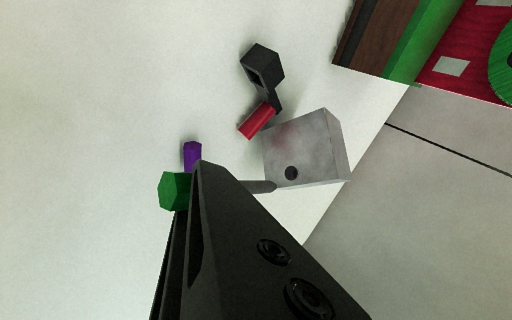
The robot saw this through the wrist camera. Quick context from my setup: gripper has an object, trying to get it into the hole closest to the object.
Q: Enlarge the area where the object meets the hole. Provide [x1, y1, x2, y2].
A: [230, 120, 330, 220]
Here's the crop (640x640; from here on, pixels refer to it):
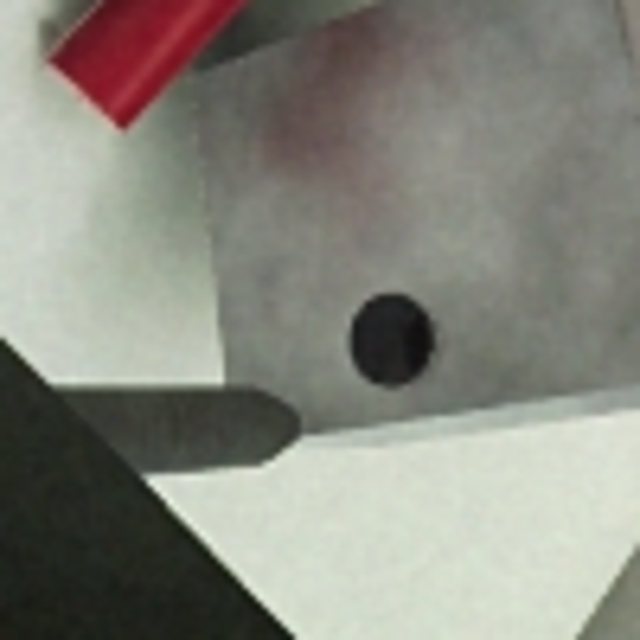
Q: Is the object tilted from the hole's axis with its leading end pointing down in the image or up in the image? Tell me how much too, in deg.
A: Up, 1.7°
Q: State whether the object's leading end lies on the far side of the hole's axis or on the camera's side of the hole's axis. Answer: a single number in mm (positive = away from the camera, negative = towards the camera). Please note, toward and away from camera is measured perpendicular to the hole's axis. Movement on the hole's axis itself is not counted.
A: 0.5
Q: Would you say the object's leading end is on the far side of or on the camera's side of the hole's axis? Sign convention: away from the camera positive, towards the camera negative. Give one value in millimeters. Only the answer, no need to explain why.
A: 0.5
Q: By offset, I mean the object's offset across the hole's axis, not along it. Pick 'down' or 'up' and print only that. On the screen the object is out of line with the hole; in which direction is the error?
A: down
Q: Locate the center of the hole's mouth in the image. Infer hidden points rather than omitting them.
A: (390, 340)
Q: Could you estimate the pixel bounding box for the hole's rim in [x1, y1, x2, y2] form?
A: [348, 292, 433, 387]
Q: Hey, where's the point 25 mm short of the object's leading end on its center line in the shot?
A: (121, 432)
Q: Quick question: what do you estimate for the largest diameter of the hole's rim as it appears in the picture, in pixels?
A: 95 px
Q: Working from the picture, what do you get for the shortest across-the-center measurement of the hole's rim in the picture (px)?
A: 84 px
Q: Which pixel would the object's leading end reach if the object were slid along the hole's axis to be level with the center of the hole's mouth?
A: (381, 427)
